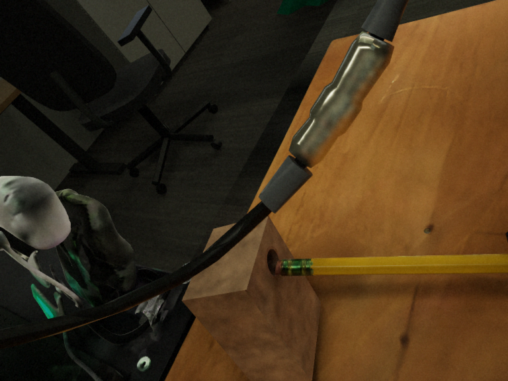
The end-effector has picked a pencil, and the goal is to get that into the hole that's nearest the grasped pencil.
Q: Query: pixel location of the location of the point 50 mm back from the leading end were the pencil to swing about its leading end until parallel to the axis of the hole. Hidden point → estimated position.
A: [376, 248]
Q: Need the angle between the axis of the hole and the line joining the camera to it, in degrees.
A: 64°
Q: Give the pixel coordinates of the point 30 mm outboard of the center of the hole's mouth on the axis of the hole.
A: [330, 251]
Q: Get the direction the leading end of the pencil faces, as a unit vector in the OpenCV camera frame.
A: [-0.95, 0.08, 0.32]
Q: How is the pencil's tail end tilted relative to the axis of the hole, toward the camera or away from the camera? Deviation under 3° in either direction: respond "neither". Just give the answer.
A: away
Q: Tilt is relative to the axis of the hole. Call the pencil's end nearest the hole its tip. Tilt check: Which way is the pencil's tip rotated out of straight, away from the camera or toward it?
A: The tip is rotated 10° toward the camera.
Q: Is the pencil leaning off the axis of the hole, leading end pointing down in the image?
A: no
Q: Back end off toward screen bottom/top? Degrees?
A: Toward screen bottom, 9°
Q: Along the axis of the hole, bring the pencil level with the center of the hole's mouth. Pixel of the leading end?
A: [273, 268]
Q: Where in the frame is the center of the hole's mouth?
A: [273, 262]
